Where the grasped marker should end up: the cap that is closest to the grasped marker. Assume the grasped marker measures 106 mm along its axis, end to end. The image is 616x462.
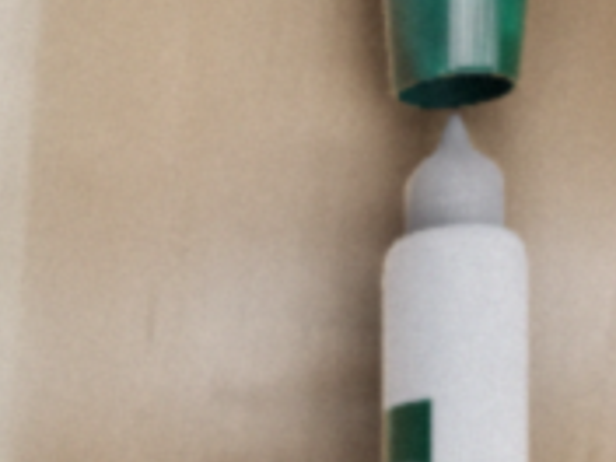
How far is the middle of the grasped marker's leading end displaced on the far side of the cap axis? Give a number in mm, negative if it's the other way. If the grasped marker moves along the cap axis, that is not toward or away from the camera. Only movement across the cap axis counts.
-2

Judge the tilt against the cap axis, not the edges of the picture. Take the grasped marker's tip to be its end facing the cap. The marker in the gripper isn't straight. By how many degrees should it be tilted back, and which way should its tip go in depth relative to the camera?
8°, tip toward the camera

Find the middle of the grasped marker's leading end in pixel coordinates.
(454, 116)

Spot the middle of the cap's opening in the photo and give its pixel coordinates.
(455, 91)

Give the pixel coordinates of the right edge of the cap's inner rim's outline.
(514, 86)

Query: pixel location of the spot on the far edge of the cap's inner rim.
(455, 107)

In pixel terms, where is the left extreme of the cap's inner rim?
(397, 97)

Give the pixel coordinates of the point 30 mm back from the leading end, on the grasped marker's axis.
(454, 372)

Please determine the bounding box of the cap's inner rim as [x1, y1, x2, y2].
[397, 73, 514, 108]

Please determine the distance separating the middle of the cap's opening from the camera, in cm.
17.8 cm

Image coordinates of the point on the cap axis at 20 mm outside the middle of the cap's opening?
(454, 268)

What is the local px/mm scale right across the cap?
8.4

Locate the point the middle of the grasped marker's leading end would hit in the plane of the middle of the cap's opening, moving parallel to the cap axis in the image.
(454, 87)
